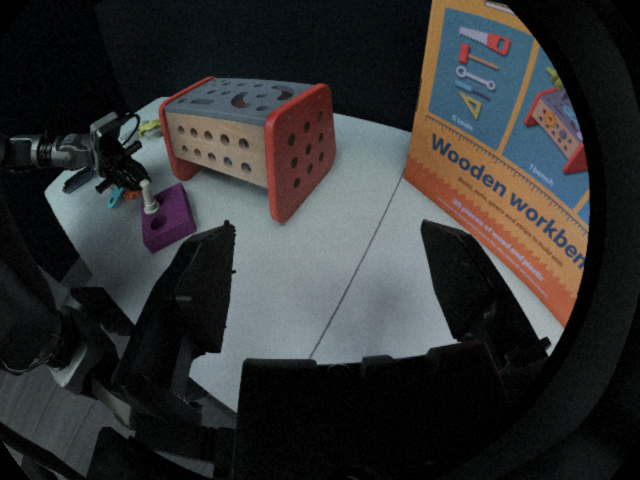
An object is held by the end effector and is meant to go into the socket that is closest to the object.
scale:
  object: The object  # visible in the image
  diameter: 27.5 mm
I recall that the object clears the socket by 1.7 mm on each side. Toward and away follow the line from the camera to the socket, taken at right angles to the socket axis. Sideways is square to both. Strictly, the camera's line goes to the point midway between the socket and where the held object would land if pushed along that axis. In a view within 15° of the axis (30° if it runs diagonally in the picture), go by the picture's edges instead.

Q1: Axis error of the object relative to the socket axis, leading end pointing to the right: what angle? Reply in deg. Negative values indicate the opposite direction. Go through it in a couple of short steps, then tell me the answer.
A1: Leading end at (152, 209)
50 mm back along its center line: (145, 186)
If it were straight, that would be at (138, 186)
The difference has a component of 6.5 px to the right
At about 0.65 px/mm, that's 6.5 / 0.65 = 10.0 mm
Its top leans asin(10.0 / 50) = 12° that way, so its leading end points to the left
So: -12
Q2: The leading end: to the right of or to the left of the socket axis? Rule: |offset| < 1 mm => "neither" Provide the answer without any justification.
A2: left
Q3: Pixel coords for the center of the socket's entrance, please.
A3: (156, 203)
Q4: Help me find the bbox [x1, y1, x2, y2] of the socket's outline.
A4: [148, 196, 164, 209]
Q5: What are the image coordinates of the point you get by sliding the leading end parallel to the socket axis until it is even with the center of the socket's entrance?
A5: (153, 210)
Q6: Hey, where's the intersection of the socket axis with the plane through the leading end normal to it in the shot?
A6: (155, 201)
